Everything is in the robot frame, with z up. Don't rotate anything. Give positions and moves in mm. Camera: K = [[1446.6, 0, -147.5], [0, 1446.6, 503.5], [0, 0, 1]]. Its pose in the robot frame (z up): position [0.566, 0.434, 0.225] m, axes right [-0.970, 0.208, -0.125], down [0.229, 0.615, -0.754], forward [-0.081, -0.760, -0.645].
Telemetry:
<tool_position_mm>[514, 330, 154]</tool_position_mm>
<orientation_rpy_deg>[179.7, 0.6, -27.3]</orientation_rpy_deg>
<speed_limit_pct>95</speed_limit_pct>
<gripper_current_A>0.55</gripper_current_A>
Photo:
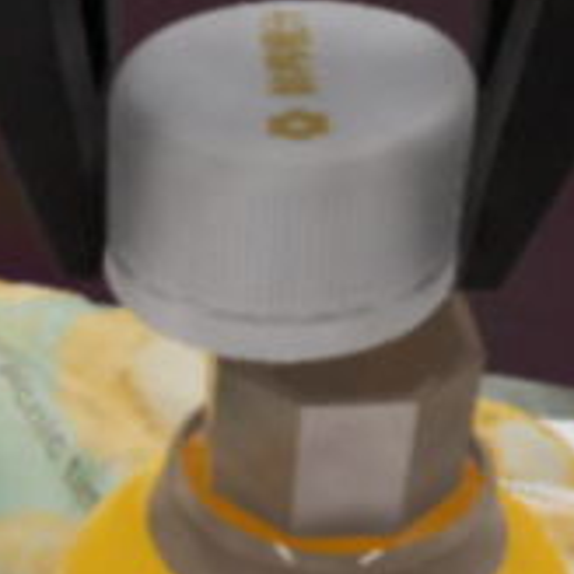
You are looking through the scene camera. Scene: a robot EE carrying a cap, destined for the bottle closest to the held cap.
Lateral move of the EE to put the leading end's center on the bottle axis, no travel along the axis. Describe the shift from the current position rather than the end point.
[-6, 3, 0]

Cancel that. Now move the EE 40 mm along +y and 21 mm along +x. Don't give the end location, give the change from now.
[21, 40, 0]
